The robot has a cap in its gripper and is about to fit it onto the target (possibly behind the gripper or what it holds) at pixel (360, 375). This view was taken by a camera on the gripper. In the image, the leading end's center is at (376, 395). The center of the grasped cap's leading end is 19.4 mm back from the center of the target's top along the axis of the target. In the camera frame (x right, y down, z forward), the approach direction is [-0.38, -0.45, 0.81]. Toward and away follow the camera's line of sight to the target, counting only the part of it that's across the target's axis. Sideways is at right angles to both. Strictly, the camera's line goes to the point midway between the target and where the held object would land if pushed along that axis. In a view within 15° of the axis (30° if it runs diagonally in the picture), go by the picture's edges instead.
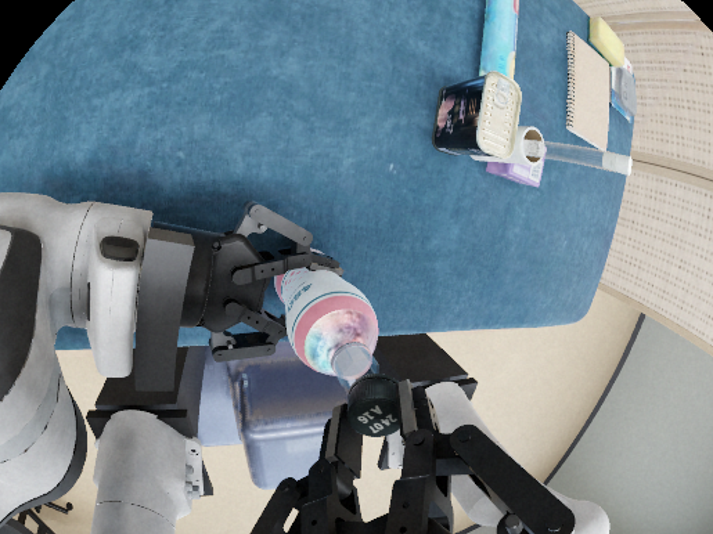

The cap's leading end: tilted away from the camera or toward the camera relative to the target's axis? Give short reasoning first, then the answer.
Leading end at (376, 395)
10 mm back along its center line: (376, 407)
If it were straight, that would be at (383, 407)
The difference has a component of 2.0 px toward the camera
At about 1.23 px/mm, that's 2.0 / 1.23 = 1.6 mm
Its back end leans asin(1.6 / 10) = 9° that way, so its leading end points away from the camera
=> Away
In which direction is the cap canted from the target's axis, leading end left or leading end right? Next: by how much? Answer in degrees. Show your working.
Leading end at (376, 395)
10 mm back along its center line: (376, 407)
If it were straight, that would be at (383, 407)
The difference has a component of 6.5 px left
At about 1.89 px/mm, that's 6.5 / 1.89 = 3.4 mm
Its back end leans asin(3.4 / 10) = 20° that way, so its leading end points right
=> Right, 20°
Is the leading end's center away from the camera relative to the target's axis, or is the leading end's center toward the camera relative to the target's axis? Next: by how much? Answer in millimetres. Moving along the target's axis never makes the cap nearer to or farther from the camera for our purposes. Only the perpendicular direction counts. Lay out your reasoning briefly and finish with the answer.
Leading end at (376, 395), target at (360, 375)
Gap along the axis ≈ 19.4 mm
Pushed straight on, it lands at (364, 375)
Its miss has a component of 1.6 px away from the camera
Scale that way ≈ 1.23 px/mm
Offset = 1.6 / 1.23 = 1.3 mm
=> Away, 1.3 mm
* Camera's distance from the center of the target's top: 18.3 cm
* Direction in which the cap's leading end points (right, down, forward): [0.00, -0.47, 0.88]
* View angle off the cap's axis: 41°
